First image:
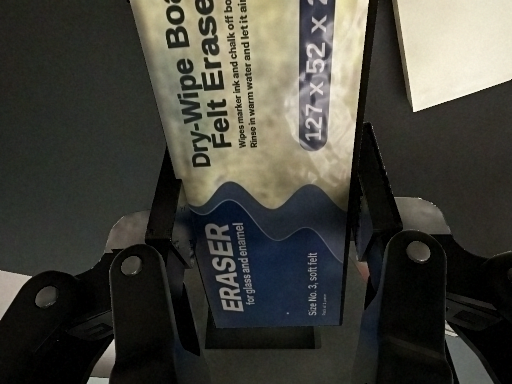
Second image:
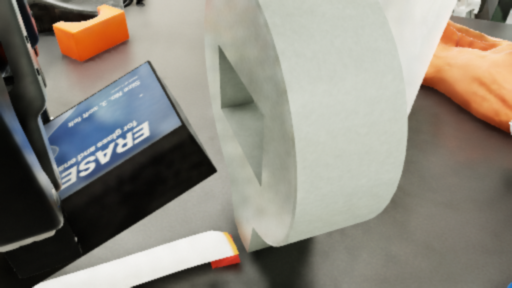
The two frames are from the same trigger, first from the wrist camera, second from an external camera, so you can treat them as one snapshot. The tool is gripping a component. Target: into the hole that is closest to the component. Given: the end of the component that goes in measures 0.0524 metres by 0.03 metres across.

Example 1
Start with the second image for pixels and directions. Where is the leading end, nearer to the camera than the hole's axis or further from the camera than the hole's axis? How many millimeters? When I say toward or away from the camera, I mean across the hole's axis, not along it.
Further, 5.5 mm
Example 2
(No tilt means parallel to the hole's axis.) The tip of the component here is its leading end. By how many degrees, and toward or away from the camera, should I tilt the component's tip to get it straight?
9 degrees, away from the camera.
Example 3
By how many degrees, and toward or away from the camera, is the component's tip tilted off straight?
9 degrees, toward the camera.
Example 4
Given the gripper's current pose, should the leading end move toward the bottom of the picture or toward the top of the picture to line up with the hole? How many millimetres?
Down, 4.0 mm
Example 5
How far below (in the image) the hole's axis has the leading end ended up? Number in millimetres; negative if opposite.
-4.0
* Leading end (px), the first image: (277, 297)
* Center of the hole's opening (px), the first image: (260, 309)
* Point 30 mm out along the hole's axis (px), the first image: (262, 292)
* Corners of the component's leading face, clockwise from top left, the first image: (223, 272), (331, 269), (344, 327), (214, 329)
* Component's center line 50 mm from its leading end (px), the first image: (271, 206)
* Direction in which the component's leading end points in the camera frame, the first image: [0.08, 0.83, 0.56]
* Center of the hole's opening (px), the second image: (238, 111)
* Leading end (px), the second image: (182, 112)
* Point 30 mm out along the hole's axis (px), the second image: (167, 125)
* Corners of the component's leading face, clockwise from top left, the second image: (148, 58), (179, 104), (218, 172), (185, 124)
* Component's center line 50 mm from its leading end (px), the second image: (77, 177)
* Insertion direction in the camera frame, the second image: [0.94, -0.21, 0.27]
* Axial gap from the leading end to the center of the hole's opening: 22.6 mm
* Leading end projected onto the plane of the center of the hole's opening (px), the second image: (233, 103)
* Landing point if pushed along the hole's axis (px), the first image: (274, 309)
